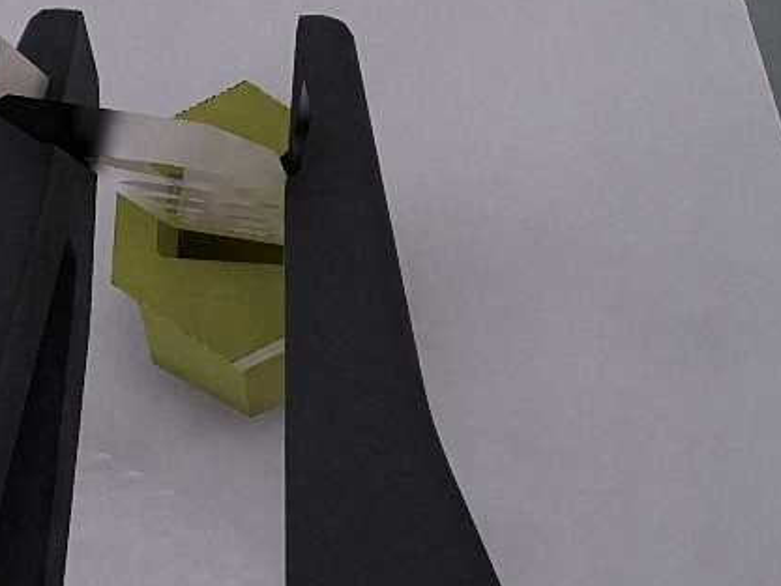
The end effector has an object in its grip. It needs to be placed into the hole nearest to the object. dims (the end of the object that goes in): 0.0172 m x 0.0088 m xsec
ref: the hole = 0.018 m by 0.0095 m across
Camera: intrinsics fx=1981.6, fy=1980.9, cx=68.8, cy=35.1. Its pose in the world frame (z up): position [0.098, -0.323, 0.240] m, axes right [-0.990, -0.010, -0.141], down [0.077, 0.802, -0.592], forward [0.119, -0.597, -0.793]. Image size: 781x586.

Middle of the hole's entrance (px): [237, 219]
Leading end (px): [252, 203]
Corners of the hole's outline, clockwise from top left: [160, 172], [320, 181], [316, 267], [155, 256]
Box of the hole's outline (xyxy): [155, 172, 320, 267]
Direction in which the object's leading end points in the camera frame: [0.14, 0.18, 0.97]
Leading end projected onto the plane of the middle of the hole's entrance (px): [255, 211]
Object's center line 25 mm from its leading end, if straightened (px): [241, 174]
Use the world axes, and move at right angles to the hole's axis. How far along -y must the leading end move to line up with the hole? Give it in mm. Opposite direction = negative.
-0.7
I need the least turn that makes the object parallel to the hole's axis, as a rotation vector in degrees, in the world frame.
[1, 0, 0]
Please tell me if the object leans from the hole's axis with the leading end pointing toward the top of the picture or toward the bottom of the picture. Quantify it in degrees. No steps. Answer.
0.6° up
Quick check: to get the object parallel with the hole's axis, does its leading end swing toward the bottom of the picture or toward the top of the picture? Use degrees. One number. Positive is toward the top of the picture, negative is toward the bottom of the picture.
-0.6
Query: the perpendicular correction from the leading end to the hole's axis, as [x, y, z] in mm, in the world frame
[2.1, 0.7, -0.3]
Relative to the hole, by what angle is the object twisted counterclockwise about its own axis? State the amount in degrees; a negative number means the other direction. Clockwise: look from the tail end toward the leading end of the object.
-5.6
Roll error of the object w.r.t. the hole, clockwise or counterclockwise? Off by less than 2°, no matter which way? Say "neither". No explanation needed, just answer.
Clockwise
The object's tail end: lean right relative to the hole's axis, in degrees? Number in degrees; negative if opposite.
-0.5
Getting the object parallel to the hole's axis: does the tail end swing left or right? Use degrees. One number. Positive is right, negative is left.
0.5
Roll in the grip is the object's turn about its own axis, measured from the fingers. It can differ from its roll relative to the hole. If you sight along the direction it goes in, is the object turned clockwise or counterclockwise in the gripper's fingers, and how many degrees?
Clockwise, 6.2 degrees
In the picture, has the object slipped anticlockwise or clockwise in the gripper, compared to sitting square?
clockwise
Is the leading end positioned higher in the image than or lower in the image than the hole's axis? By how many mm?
0.9 mm higher
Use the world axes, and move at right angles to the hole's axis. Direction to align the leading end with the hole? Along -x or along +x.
+x
